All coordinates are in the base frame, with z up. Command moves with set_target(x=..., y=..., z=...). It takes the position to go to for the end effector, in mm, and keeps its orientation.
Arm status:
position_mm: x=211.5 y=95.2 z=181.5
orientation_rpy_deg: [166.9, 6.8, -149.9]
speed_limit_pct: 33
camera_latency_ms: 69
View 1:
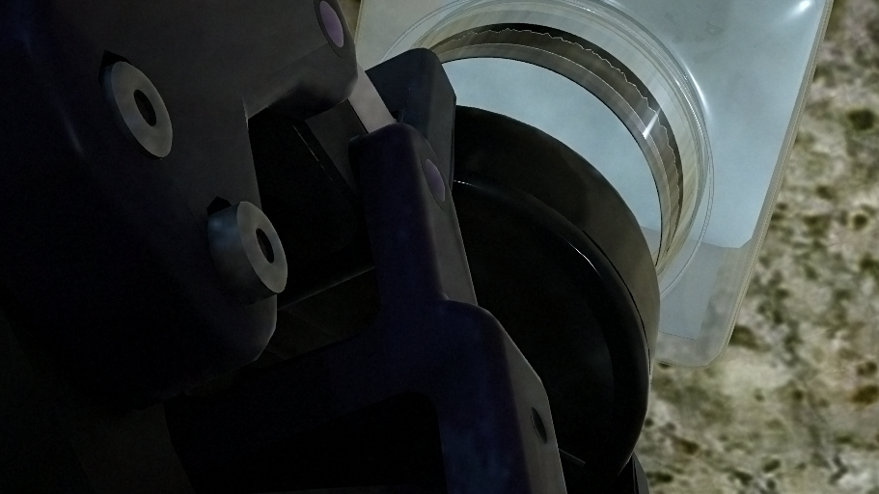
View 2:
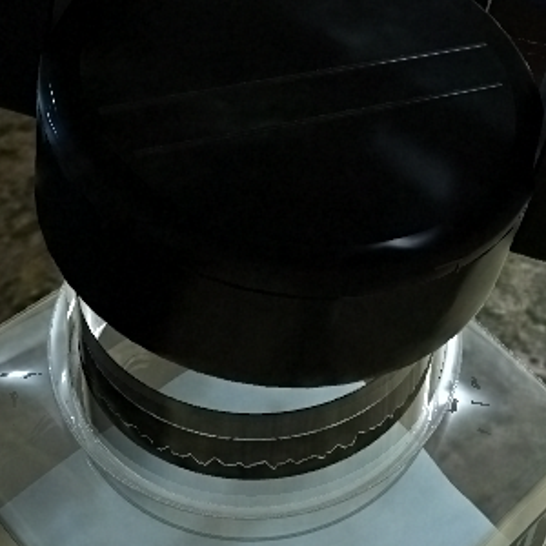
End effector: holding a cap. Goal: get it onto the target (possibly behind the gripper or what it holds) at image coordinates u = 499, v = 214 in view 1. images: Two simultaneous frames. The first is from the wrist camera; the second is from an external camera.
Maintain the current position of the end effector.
set_target(x=211.5, y=95.2, z=181.5)

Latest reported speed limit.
33%

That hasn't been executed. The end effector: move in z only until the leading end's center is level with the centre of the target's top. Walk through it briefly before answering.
Now at x=211.5 y=95.2 z=181.5
Move by x=0.0 y=0.0 z=-17.5
x: 211.5 + 0.0 = 211.5
y: 95.2 + 0.0 = 95.2
z: 181.5 - 17.5 = 164.0
=> set_target(x=211.5, y=95.2, z=164.0)
